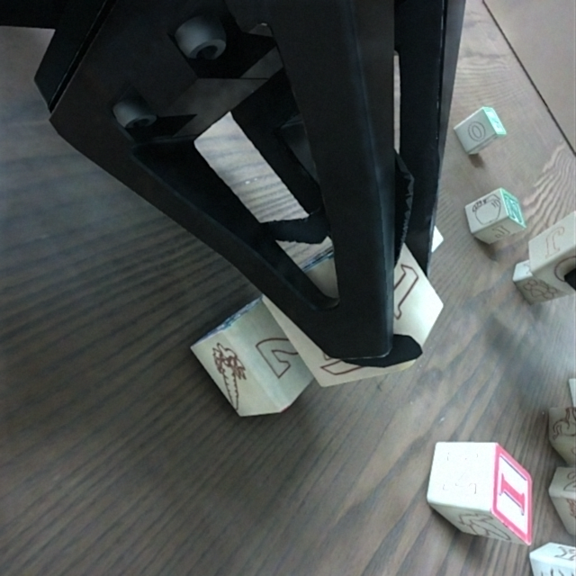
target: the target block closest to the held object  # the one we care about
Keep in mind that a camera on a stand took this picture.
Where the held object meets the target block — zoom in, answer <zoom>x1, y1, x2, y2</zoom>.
<zoom>150, 240, 400, 490</zoom>
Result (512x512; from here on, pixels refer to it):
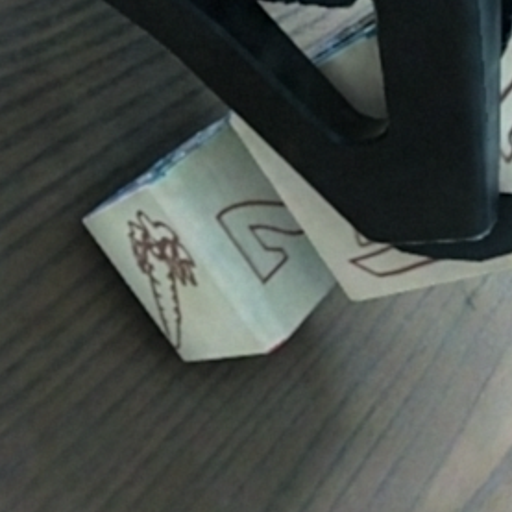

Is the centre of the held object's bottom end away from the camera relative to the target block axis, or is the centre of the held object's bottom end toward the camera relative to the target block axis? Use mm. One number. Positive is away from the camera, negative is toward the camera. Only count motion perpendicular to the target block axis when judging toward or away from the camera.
5.5

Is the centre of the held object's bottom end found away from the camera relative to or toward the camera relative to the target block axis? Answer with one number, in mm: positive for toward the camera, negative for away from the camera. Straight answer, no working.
-5.5

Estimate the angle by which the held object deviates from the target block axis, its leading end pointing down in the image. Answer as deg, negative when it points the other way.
0

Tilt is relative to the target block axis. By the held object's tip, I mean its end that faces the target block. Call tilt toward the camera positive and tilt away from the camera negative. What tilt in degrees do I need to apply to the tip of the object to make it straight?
-4°

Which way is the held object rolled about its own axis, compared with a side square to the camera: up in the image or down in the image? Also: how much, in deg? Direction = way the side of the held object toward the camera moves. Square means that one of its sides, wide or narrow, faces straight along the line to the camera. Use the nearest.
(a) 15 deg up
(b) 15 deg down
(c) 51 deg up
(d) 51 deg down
b
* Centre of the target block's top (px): [278, 207]
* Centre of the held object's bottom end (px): [339, 157]
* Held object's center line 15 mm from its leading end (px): [415, 124]
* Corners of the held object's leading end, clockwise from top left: [219, 118], [334, 33], [436, 187], [345, 304]
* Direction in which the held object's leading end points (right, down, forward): [-0.61, 0.35, 0.71]
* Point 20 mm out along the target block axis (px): [362, 175]
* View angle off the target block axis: 37 deg
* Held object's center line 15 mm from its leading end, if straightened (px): [410, 126]
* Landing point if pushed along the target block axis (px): [295, 175]
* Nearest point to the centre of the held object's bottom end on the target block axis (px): [322, 190]
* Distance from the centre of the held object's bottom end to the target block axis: 6.5 mm
